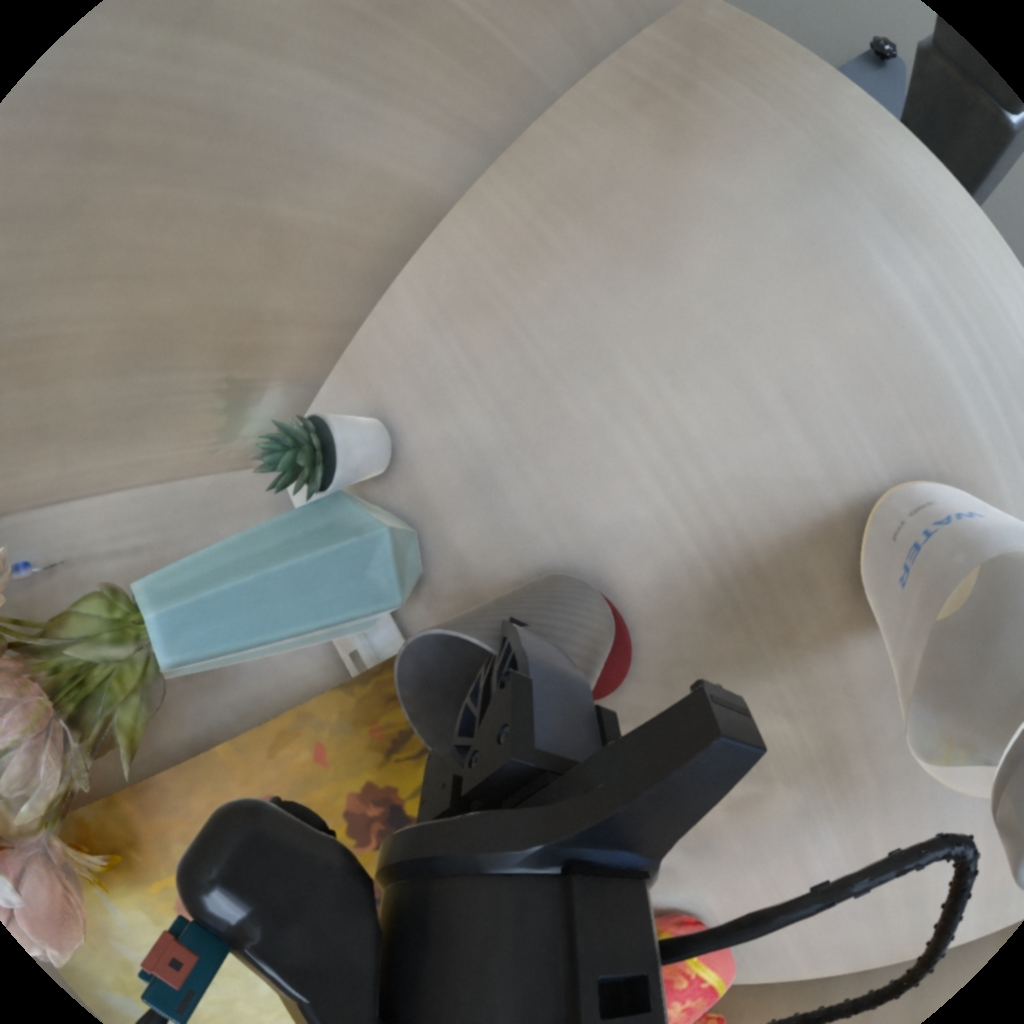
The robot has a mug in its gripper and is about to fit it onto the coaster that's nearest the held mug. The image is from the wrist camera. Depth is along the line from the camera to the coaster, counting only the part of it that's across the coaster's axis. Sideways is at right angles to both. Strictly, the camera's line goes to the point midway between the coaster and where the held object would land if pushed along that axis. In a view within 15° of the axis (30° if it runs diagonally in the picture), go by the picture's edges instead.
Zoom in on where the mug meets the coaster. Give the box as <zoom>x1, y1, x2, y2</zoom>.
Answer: <zoom>450, 550, 740, 840</zoom>
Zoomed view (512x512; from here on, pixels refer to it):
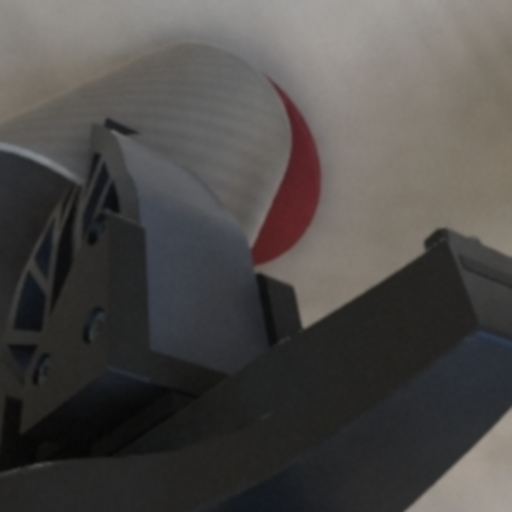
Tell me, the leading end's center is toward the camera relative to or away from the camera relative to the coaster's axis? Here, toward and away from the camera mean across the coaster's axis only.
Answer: Toward
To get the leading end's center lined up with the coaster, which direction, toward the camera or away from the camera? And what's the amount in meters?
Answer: Away, 0.0164 m
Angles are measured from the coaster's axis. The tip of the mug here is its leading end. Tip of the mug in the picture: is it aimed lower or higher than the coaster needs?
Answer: higher
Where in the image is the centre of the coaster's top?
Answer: x=202, y=165
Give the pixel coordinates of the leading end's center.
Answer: x=206, y=124
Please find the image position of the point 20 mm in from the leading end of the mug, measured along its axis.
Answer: x=180, y=150
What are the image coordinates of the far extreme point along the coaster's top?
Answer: x=134, y=222
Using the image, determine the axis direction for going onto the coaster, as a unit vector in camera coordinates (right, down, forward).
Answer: [0.55, -0.19, 0.81]
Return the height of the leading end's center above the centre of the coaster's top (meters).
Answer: 0.0039 m
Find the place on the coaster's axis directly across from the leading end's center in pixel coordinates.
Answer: x=197, y=170
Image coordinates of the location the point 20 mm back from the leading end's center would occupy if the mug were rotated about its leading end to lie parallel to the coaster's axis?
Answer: x=178, y=148
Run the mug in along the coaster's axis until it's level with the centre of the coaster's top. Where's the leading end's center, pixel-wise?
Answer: x=211, y=120
